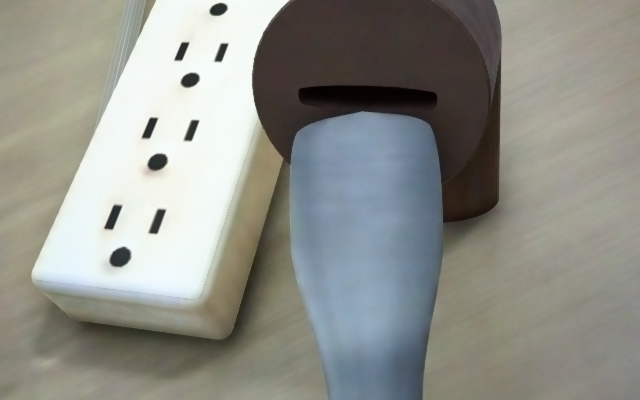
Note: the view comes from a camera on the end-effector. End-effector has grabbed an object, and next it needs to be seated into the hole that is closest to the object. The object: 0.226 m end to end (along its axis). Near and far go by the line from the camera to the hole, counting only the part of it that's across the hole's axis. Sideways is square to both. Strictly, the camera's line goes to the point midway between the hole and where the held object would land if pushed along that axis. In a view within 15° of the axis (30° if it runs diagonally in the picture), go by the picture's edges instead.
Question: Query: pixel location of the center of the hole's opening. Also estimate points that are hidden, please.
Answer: (366, 99)
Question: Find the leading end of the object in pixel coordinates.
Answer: (363, 115)
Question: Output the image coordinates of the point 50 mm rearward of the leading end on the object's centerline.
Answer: (366, 316)
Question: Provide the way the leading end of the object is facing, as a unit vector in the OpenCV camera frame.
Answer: [0.04, -0.55, 0.83]
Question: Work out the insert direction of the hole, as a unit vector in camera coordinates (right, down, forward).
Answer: [0.26, -0.52, 0.81]
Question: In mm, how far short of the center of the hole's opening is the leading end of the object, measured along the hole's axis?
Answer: 11.0 mm
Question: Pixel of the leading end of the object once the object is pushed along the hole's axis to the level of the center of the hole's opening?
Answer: (376, 90)
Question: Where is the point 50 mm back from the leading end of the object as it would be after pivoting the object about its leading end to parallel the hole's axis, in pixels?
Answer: (272, 301)
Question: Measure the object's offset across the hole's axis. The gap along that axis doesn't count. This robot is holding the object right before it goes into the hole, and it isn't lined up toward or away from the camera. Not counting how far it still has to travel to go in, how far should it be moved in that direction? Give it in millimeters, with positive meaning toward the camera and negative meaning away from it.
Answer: -2.6 mm
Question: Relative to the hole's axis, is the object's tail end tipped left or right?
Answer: right
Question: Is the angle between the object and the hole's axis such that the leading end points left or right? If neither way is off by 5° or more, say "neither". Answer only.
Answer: left
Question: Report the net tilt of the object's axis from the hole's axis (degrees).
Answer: 13°
